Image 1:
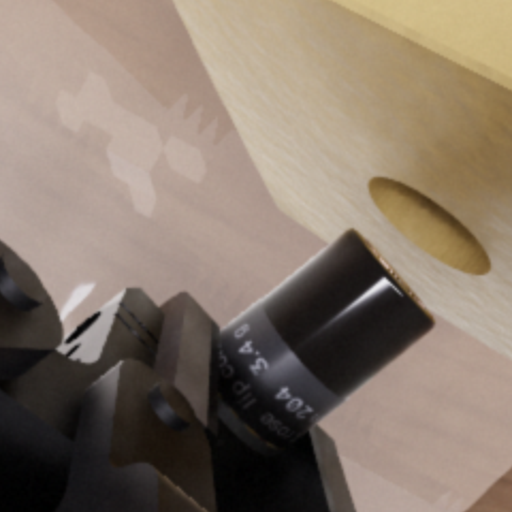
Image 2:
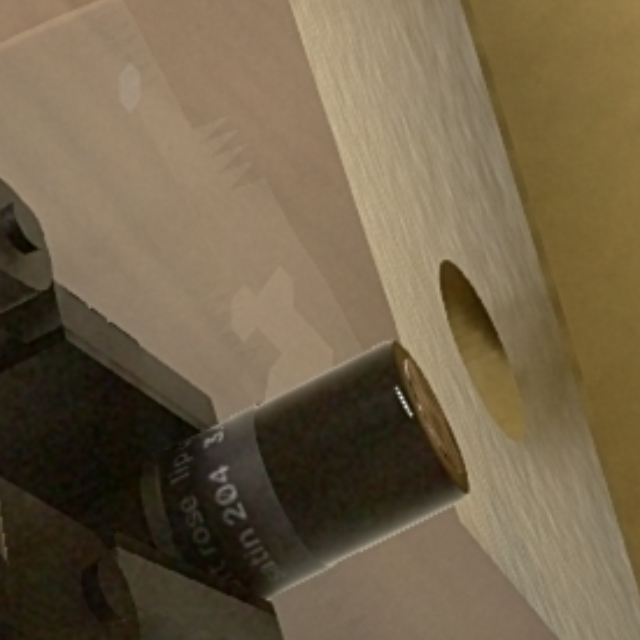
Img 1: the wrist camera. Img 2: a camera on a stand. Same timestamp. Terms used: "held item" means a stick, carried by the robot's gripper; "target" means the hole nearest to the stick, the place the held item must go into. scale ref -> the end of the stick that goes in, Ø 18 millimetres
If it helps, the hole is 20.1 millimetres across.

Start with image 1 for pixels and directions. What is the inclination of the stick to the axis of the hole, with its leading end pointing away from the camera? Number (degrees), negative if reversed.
-16

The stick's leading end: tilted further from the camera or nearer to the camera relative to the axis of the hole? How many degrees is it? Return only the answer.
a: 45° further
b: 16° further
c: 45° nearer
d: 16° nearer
d

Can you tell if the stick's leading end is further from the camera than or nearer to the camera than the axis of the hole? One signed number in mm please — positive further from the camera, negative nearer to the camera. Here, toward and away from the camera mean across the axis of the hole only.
5.2

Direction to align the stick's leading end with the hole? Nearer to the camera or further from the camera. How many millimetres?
Nearer, 5.2 mm

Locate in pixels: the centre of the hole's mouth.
[427, 227]

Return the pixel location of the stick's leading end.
[396, 273]

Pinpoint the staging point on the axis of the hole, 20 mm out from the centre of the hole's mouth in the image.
[333, 344]

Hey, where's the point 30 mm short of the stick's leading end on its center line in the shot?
[229, 407]

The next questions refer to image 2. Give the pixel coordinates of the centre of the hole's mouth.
[480, 350]

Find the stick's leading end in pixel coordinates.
[434, 414]

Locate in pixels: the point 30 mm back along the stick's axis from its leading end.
[181, 541]

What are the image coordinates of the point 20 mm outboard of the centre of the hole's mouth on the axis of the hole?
[299, 426]

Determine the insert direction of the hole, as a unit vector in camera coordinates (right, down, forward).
[0.91, -0.34, 0.25]

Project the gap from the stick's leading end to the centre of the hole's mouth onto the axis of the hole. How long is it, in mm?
6.3 mm

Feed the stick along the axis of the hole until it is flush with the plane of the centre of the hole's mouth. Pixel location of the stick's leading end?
[489, 390]

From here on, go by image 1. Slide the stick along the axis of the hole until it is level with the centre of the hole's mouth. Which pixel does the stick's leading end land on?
[424, 239]

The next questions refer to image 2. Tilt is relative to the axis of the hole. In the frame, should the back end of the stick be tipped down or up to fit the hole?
up

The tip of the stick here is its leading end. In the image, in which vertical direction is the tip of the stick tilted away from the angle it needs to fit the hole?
Up
